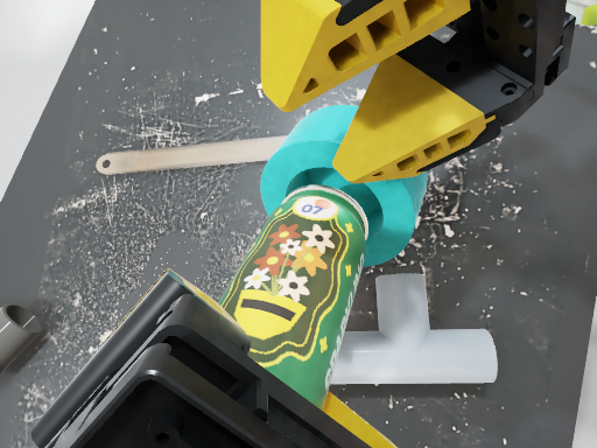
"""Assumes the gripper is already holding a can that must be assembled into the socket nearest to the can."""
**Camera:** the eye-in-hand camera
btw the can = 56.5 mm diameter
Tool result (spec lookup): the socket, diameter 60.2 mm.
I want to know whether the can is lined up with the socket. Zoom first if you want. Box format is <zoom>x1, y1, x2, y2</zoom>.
<zoom>140, 80, 500, 440</zoom>
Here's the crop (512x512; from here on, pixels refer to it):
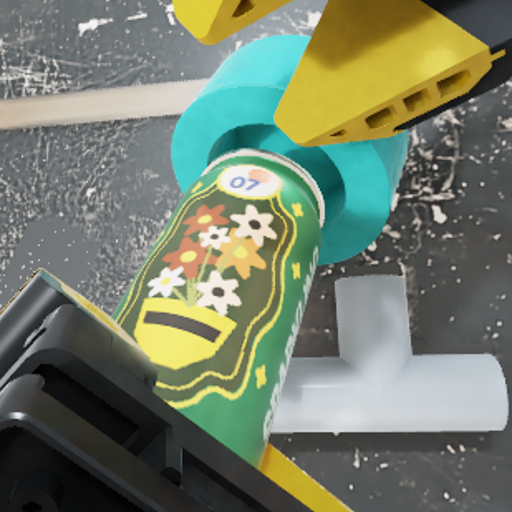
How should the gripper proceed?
Swing the can's back end 3° to the left and 6° further from the camera, pivoting on its leading end. Move the can 1.5 mm to the right and 2.9 mm nearer to the camera. Then guide it straight in.
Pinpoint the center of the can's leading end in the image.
(260, 203)
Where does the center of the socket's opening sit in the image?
(273, 185)
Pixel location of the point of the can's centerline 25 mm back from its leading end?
(243, 243)
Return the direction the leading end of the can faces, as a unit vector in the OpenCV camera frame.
[0.30, -0.60, 0.74]
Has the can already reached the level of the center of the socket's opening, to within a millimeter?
no
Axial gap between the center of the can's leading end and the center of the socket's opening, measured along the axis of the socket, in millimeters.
9.7 mm
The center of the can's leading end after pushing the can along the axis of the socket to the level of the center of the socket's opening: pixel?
(268, 188)
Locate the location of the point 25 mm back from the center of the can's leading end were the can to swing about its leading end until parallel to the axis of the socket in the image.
(237, 245)
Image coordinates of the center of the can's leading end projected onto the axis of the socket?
(265, 200)
